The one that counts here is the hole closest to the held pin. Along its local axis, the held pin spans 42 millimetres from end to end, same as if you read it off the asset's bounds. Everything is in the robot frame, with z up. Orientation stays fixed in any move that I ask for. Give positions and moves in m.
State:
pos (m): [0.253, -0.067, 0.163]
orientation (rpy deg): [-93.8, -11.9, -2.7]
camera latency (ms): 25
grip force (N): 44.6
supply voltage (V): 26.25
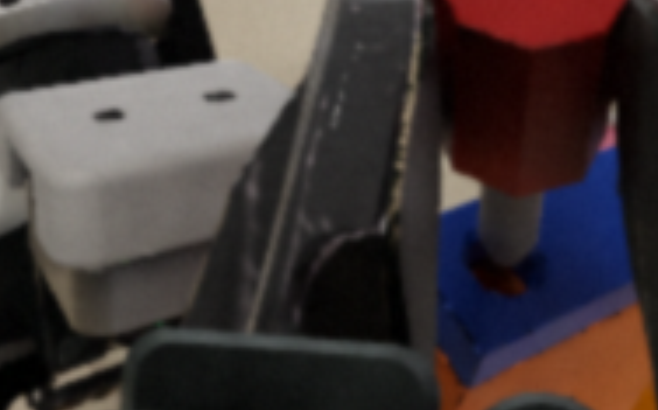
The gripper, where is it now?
[0.253, -0.067, 0.163]
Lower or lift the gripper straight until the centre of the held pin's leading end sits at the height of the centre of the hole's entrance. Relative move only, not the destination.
[0.000, 0.000, -0.001]
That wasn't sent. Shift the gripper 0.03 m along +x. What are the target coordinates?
[0.283, -0.067, 0.163]
